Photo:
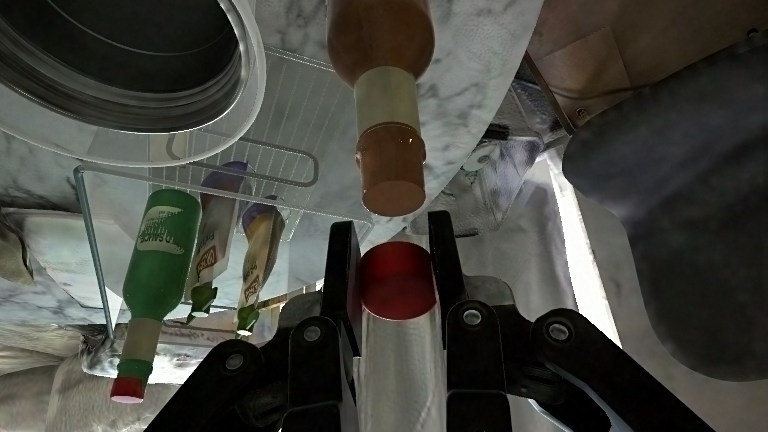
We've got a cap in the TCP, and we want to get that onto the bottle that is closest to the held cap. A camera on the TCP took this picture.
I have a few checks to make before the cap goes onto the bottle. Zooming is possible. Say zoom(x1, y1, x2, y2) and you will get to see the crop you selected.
zoom(290, 120, 520, 350)
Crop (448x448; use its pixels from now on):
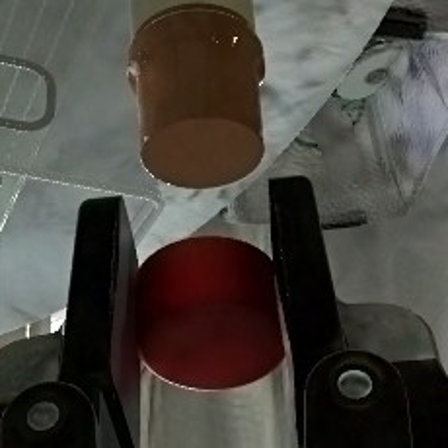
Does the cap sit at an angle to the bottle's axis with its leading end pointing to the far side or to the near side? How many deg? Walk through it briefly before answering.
Leading end at [207, 286]
10 mm back along its center line: [209, 336]
If it were straight, that would be at [210, 343]
The difference has a component of 5.3 px to the near side
At about 2.59 px/mm, that's 5.3 / 2.59 = 2.0 mm
Its rear end leans asin(2.0 / 10) = 12° that way, so its leading end points to the far side
So: 12° to the far side
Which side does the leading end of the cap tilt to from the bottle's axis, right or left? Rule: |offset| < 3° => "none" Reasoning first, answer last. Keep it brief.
Leading end at [207, 286]
10 mm back along its center line: [209, 336]
If it were straight, that would be at [210, 343]
The difference has a component of 1.0 px left
At about 6.36 px/mm, that's 1.0 / 6.36 = 0.2 mm
Its rear end leans asin(0.2 / 10) = 1° that way, so its leading end points right
So: none
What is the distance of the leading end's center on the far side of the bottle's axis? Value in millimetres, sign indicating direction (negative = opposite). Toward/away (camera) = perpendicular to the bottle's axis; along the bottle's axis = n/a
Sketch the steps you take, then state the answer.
Leading end at [207, 286], bottle at [202, 155]
Gap along the axis ≈ 26.6 mm
Pushed straight on, it lands at [200, 154]
Its miss has a component of 1.4 px to the near side
Scale that way ≈ 3.19 px/mm
Offset = 1.4 / 3.19 = 0.4 mm
So: -0.4
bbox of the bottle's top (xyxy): [139, 117, 264, 189]
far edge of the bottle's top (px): [204, 189]
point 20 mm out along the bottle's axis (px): [207, 252]
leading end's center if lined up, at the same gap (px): [209, 287]
